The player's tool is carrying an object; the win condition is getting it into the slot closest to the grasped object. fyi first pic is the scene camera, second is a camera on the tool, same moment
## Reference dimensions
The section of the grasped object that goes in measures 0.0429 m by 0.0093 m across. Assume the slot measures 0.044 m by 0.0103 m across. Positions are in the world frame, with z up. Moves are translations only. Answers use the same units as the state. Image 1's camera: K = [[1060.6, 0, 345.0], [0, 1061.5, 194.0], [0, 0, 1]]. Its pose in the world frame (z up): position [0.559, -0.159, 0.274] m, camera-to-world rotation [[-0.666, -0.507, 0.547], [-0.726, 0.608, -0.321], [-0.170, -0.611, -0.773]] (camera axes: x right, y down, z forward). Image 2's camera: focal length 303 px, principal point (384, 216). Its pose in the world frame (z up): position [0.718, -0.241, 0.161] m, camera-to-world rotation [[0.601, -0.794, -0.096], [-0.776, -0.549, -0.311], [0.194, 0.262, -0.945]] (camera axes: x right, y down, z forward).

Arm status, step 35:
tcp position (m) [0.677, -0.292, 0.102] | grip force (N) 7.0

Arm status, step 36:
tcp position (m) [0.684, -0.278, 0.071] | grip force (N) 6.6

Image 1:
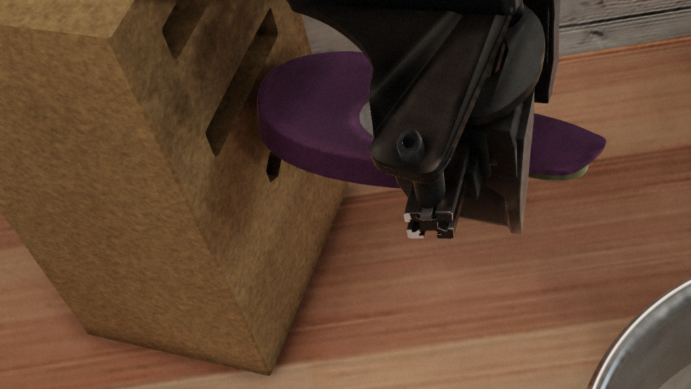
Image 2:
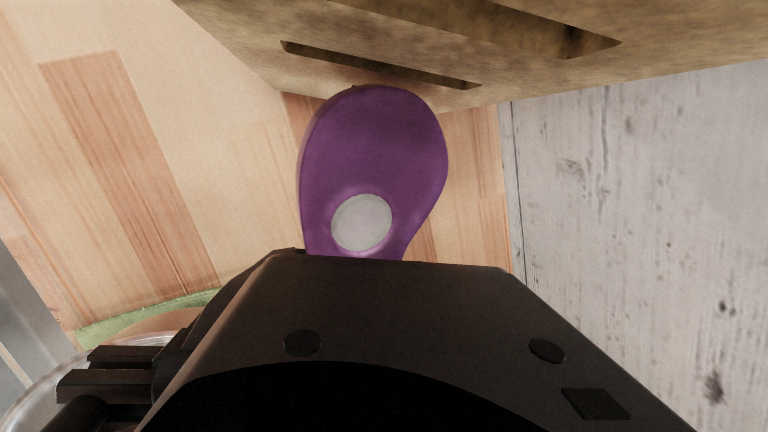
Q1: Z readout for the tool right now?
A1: 0.071

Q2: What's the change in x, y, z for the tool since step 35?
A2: [0.007, 0.014, -0.031]

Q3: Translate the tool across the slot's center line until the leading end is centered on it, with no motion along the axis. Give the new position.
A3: [0.683, -0.277, 0.078]
